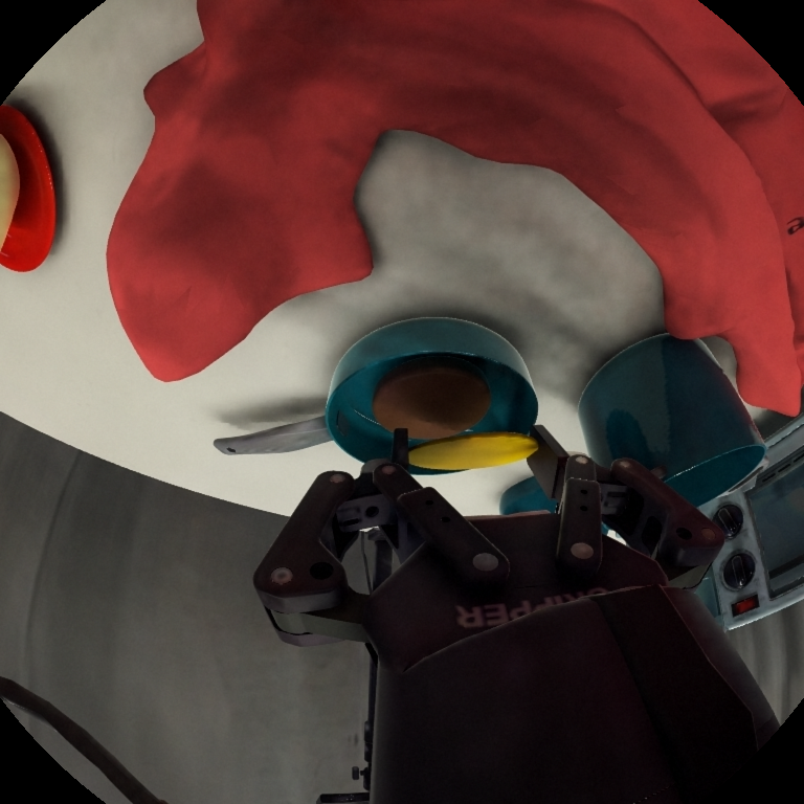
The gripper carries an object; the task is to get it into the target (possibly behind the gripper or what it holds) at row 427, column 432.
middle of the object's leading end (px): (471, 451)
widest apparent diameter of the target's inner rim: 207 px
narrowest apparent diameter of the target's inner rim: 118 px
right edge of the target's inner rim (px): (534, 417)
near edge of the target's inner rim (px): (419, 353)
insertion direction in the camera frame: [0.00, -0.80, 0.60]
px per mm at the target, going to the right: 1.9
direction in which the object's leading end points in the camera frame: [-0.01, -0.92, 0.38]
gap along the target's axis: 18 mm
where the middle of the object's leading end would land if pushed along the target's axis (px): (467, 420)
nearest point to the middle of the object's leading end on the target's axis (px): (434, 458)

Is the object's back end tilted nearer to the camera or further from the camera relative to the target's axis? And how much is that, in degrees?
15° further

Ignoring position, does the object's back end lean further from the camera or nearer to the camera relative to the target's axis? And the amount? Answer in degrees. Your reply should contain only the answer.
15° further

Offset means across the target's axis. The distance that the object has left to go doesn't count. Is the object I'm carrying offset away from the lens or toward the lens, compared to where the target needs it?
It's offset toward the lens.

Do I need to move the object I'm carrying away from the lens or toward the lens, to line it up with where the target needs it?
I need to move it away from the lens.
